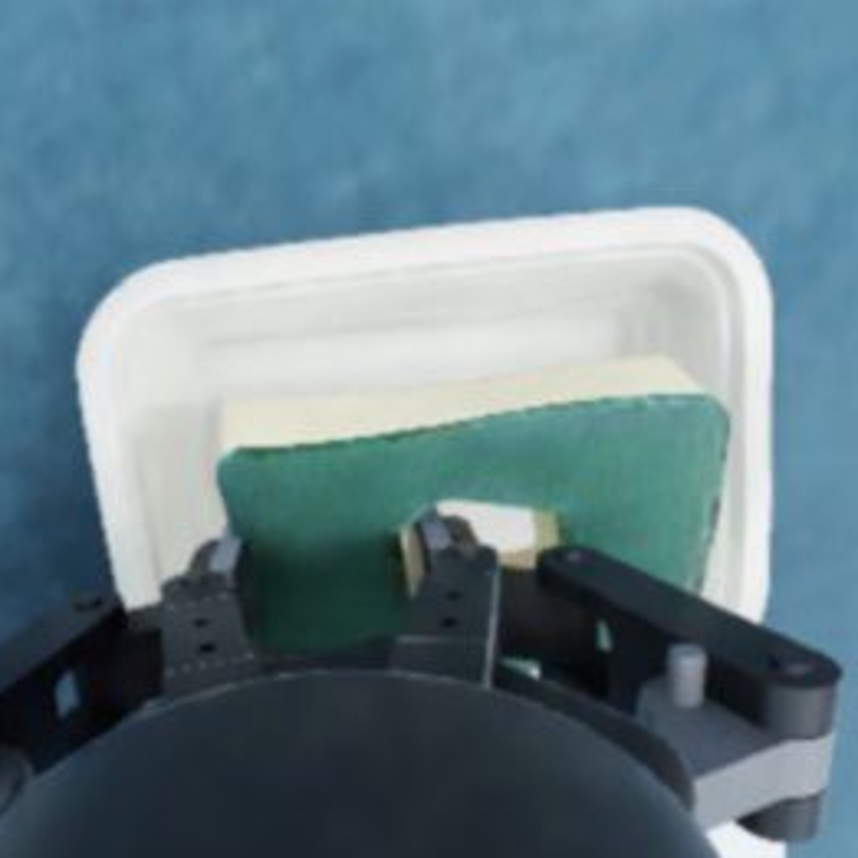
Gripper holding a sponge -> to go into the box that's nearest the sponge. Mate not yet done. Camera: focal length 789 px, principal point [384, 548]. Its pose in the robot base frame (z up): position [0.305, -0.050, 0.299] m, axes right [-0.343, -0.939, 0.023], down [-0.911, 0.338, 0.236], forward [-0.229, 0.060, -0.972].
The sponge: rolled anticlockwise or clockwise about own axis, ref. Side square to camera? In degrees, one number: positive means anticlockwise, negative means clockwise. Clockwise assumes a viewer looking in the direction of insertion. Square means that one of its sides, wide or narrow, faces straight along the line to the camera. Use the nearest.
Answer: -13
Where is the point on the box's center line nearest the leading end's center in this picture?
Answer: [443, 486]
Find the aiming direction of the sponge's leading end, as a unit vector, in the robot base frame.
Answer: [0.33, -0.06, -0.94]
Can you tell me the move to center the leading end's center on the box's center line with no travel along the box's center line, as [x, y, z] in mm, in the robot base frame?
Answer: [6.3, -0.2, 0.0]
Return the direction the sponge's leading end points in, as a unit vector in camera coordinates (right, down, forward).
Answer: [-0.08, -0.54, 0.84]
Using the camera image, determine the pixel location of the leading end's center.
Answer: [450, 509]
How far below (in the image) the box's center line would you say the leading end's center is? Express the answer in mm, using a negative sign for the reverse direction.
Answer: 6
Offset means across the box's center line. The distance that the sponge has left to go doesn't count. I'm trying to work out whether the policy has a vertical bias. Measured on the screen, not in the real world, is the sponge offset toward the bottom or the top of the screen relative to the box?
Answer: Bottom
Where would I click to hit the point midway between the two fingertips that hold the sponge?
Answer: [336, 554]
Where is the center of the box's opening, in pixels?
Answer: [438, 479]
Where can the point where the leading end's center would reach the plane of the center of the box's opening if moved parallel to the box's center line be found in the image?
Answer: [445, 500]
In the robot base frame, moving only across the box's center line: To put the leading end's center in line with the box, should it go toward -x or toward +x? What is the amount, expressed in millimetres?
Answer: +x, 6 mm
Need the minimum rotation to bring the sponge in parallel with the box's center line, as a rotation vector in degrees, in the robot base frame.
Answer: [3, 19, 0]
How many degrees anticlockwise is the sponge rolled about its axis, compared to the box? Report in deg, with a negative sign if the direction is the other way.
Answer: 0
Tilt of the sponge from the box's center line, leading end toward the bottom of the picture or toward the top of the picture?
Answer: up
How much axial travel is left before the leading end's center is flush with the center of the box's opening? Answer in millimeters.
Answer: Hard to tell when looking along the axis: about 3 to 26 mm. A side view would help.
